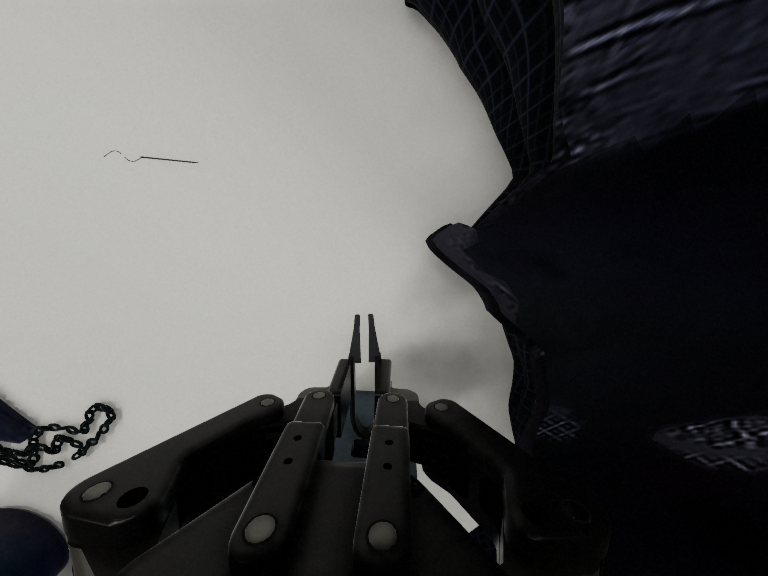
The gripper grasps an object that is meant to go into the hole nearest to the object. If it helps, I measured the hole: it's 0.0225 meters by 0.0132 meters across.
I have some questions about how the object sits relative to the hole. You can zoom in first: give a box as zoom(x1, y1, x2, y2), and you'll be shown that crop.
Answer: zoom(300, 320, 470, 490)
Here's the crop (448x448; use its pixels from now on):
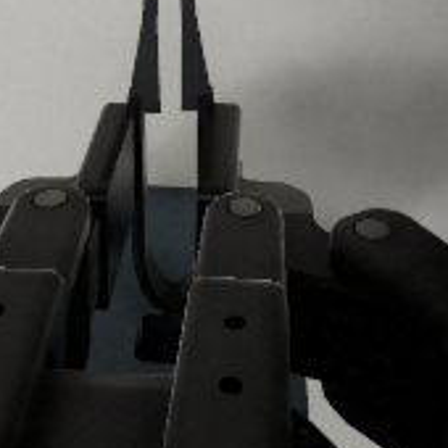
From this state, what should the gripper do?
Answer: Tilt the object's tail end 4 deg away from the viewer, pivoting on its leading end. Move the object 3.4 mm to the right and 7.5 mm toward the viewer. Then slide it straight in.
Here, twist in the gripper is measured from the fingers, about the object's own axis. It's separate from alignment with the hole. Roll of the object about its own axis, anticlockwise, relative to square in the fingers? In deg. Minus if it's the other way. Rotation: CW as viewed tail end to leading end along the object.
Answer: 1
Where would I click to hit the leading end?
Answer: (173, 303)
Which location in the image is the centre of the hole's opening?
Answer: (188, 339)
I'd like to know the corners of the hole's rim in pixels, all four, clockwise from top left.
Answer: (140, 313), (241, 319), (240, 367), (131, 361)
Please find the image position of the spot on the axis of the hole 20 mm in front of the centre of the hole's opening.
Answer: (190, 259)
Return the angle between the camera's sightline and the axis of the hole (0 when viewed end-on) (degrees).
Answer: 46
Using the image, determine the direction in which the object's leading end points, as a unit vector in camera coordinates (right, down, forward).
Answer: [-0.01, 0.95, 0.32]
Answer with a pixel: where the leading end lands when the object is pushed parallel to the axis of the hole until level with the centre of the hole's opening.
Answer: (173, 313)
